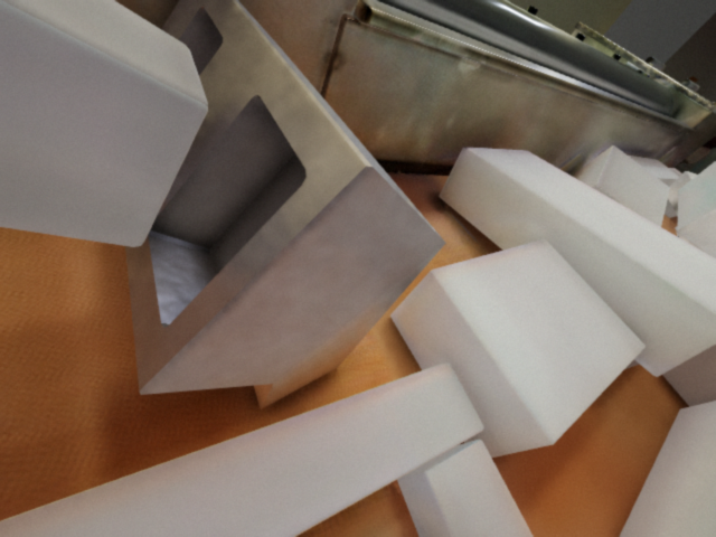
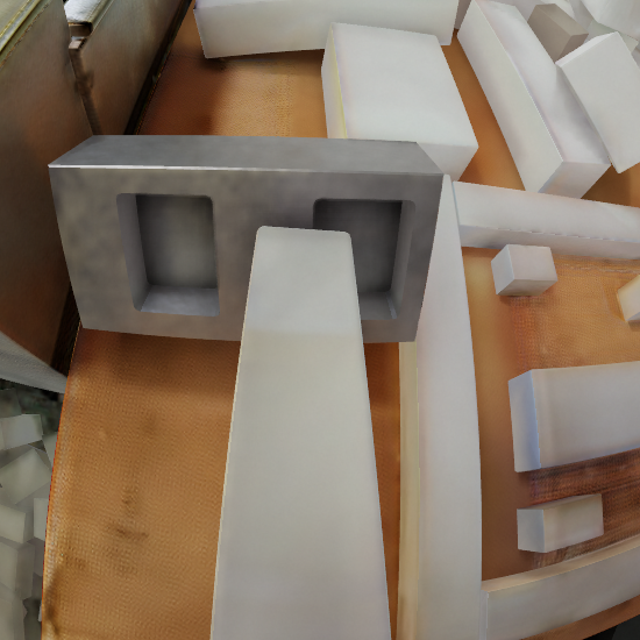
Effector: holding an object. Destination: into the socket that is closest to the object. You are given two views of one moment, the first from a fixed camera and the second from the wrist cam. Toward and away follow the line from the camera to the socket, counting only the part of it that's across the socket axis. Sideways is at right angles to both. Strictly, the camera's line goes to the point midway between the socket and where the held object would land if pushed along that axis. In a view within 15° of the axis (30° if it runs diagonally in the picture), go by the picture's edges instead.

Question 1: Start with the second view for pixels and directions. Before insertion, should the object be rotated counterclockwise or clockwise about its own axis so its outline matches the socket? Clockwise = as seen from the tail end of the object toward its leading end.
Counterclockwise

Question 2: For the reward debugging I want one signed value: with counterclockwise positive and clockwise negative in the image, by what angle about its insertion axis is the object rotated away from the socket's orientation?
-3°

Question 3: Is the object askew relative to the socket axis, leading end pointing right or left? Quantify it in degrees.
Right, 2°

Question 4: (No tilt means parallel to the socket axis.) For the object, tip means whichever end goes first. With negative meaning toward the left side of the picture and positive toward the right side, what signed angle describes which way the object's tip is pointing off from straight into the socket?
+2°

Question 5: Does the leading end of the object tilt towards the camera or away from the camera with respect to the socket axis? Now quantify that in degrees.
Towards, 10°

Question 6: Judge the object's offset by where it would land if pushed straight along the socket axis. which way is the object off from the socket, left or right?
left

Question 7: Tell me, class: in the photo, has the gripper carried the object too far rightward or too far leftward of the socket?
It has carried it too far leftward.
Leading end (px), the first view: (166, 152)
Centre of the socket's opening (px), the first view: (210, 208)
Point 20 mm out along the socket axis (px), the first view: (111, 165)
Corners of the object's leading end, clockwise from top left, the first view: (192, 47), (213, 107), (142, 250), (136, 181)
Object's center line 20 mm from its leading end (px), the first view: (60, 113)
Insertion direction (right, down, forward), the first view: [0.53, 0.24, 0.81]
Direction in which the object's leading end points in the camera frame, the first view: [0.66, 0.13, 0.74]
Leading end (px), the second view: (299, 278)
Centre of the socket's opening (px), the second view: (360, 264)
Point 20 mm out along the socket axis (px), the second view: (367, 296)
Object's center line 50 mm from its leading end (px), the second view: (297, 403)
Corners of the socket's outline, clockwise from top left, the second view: (313, 198), (416, 200), (398, 319), (308, 319)
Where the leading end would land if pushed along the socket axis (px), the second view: (299, 269)
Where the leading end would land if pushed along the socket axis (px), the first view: (189, 164)
